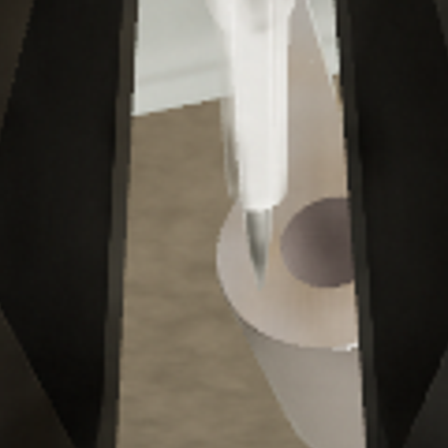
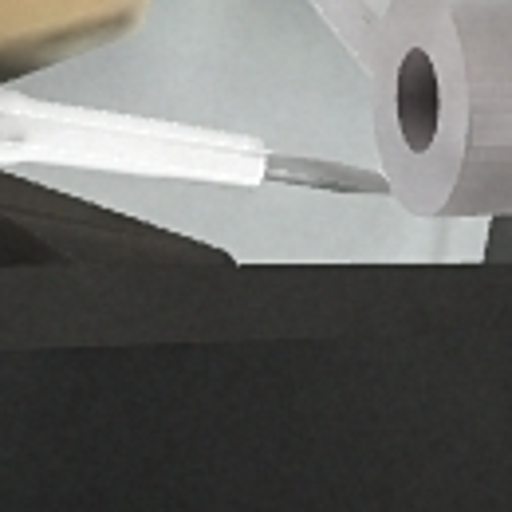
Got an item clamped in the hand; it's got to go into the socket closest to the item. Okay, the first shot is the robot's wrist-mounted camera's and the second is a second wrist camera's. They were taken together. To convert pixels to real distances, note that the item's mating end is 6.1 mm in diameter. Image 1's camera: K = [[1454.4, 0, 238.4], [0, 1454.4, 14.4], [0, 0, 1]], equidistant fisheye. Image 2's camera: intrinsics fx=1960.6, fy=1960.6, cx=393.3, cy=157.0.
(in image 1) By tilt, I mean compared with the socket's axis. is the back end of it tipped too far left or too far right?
right

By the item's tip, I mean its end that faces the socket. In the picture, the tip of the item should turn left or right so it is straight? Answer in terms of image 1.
right

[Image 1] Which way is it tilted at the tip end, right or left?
left

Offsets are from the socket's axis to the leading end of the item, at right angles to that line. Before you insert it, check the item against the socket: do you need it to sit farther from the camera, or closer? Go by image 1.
Farther

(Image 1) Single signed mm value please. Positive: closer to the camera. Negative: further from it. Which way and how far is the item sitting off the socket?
3

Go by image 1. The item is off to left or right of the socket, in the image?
Left
